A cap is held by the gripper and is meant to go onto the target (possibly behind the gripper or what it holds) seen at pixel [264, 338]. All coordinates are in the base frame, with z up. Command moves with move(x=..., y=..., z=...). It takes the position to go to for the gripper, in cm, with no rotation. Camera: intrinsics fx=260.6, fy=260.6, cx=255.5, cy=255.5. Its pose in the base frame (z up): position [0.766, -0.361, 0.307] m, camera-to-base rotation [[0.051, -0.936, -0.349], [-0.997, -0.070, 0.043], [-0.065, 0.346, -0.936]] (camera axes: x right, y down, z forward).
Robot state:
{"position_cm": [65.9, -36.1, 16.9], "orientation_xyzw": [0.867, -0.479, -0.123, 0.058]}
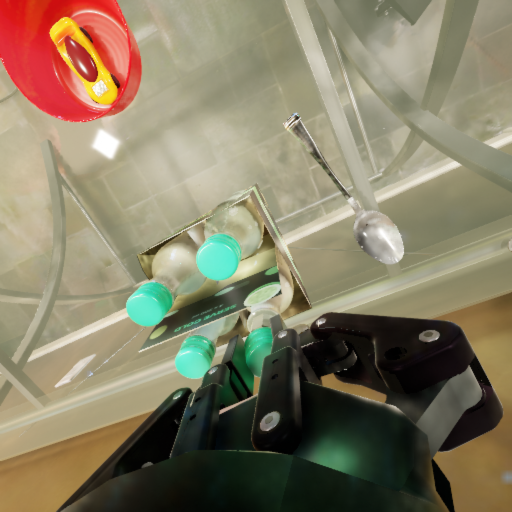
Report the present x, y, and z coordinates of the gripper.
[65.9, -36.1, 16.9]
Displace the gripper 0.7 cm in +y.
move(x=65.9, y=-35.4, z=16.9)
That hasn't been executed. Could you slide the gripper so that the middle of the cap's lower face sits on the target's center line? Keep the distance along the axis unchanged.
move(x=65.9, y=-36.1, z=16.9)
